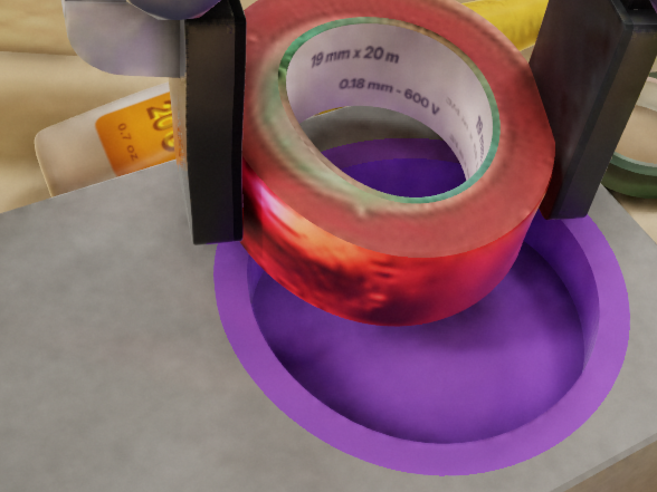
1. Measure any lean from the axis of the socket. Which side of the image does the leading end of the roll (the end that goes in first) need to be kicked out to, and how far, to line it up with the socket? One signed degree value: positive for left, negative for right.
-7°
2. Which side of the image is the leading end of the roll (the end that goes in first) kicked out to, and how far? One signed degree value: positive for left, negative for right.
7°
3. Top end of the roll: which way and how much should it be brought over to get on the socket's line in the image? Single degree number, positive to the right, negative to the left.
-7°
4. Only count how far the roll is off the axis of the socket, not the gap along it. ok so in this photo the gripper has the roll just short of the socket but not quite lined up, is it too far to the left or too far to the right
too far to the left
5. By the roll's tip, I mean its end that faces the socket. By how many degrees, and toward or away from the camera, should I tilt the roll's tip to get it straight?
7 degrees, toward the camera.
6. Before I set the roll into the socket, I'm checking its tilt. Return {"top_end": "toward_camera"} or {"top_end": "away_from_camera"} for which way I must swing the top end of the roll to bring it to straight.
{"top_end": "away_from_camera"}
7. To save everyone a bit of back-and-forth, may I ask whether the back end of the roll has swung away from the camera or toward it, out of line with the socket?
Toward
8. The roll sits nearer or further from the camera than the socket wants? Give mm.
Further, 15.2 mm.
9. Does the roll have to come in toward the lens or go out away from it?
in
